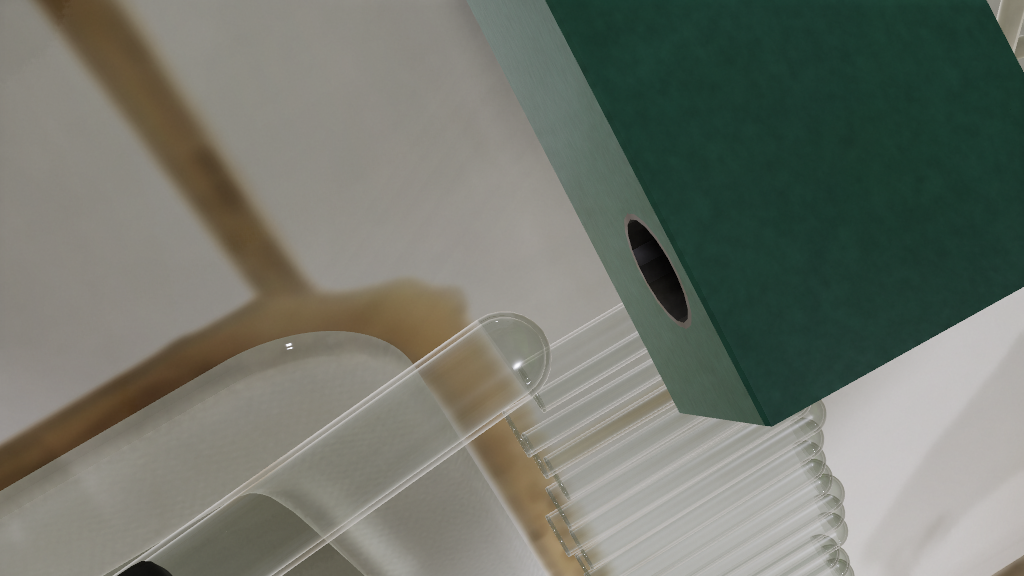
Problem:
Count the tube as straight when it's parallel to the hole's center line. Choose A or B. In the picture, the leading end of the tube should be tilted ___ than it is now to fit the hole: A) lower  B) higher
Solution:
A
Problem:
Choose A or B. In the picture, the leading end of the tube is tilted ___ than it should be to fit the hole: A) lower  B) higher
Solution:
B
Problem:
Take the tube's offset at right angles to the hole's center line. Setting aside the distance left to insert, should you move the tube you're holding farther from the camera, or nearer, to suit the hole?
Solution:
Nearer
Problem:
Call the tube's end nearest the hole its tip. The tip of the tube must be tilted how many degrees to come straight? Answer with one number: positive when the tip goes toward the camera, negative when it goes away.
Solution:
-4°
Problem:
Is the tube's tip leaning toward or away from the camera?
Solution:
It's leaning toward the camera.
